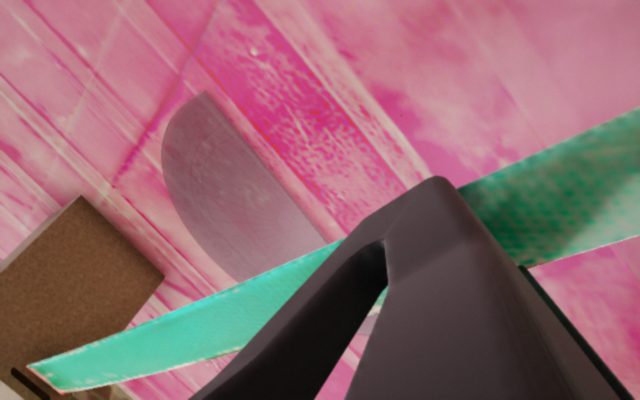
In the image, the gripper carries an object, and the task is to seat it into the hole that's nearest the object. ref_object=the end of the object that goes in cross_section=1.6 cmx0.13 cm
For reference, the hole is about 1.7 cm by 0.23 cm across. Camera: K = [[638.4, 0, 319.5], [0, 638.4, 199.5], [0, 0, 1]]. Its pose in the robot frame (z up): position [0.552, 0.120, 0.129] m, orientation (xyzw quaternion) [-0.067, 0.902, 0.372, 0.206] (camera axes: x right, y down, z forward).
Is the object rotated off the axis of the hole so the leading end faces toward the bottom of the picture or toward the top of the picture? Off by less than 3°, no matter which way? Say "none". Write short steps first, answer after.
Leading end at (44, 379)
50 mm back along its center line: (103, 357)
If it were straight, that would be at (108, 368)
The difference has a component of 11.5 px toward the top of the picture
At about 3.66 px/mm, that's 11.5 / 3.66 = 3.1 mm
Its rear end leans asin(3.1 / 50) = 4° that way, so its leading end points toward the bottom of the picture
Answer: Down
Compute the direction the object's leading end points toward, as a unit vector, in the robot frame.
[0.71, 0.70, 0.02]
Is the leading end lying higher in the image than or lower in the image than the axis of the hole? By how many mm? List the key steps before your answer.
Leading end at (44, 379), hole at (30, 385)
Gap along the axis ≈ 2.5 mm
Pushed straight in, it lands at (42, 380)
Its miss has a component of 3.4 px toward the top of the picture
Scale that way ≈ 3.06 px/mm
Offset = 3.4 / 3.06 = 1.1 mm
Answer: Higher, 1.1 mm
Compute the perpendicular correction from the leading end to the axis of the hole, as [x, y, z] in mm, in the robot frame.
[1.1, -1.3, 3.5]
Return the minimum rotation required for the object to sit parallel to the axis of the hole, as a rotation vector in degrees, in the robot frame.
[-1, 1, -4]
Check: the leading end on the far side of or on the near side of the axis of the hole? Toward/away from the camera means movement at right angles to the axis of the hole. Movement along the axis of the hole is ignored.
Far side
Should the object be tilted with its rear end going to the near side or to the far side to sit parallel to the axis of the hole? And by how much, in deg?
Far side, 1°
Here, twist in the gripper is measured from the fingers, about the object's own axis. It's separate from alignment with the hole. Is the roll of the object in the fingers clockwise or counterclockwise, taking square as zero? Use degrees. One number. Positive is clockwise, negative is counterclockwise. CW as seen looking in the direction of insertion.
0
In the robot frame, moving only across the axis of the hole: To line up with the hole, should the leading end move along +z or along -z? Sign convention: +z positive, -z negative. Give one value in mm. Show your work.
Move toward the bottom of the picture ≈ 1.1 mm, along [-0.48, 0.55, 0.68]
Move to the far side ≈ -3.7 mm, along [-0.45, 0.51, -0.73]
z: 1.1 × 0.68 + -3.7 × -0.73 = 3.4 mm
Answer: 3.4
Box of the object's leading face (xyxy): [26, 364, 62, 394]
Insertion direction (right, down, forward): [-0.66, 0.26, 0.70]
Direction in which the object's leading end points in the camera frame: [-0.63, 0.32, 0.71]
